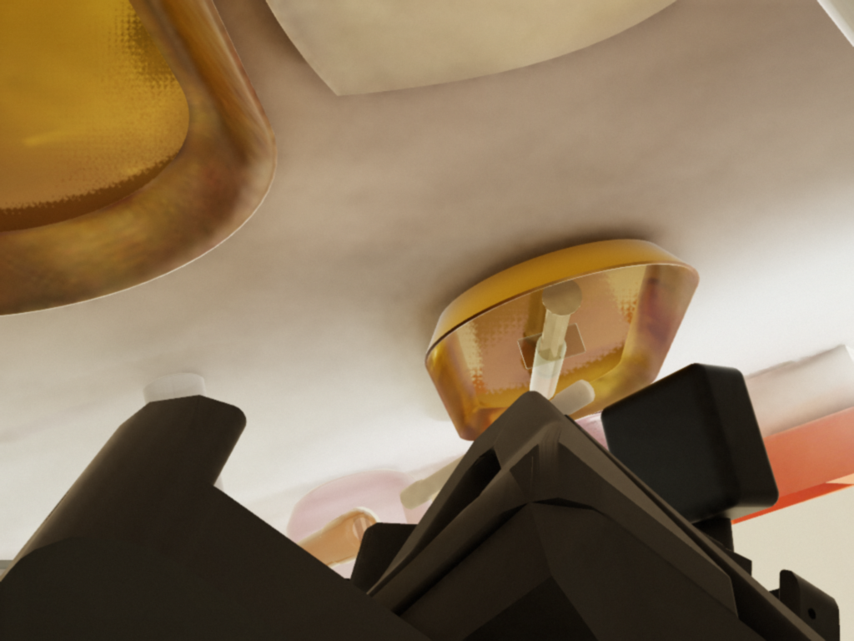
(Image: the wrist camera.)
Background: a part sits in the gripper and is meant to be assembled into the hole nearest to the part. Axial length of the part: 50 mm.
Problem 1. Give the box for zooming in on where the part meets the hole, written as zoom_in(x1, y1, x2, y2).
zoom_in(350, 430, 490, 570)
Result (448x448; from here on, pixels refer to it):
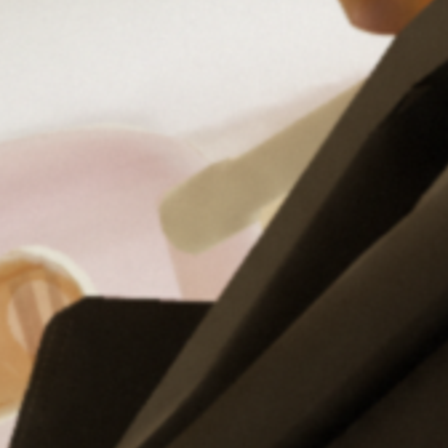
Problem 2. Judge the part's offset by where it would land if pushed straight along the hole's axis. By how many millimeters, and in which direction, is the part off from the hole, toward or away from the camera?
2.1 mm away from the camera
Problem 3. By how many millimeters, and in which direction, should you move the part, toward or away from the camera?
2.1 mm toward the camera
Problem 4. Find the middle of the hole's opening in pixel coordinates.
(40, 320)
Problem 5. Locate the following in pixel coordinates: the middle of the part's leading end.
(187, 221)
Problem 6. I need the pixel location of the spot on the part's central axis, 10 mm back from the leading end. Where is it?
(281, 163)
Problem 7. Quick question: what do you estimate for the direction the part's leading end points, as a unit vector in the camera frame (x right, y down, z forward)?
[-0.54, 0.45, 0.71]
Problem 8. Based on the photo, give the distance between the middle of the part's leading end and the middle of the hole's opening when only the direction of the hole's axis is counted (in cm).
1.47 cm
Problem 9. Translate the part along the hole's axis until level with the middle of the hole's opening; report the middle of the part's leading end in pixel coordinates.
(62, 301)
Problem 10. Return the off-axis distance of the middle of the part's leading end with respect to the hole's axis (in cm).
0.21 cm
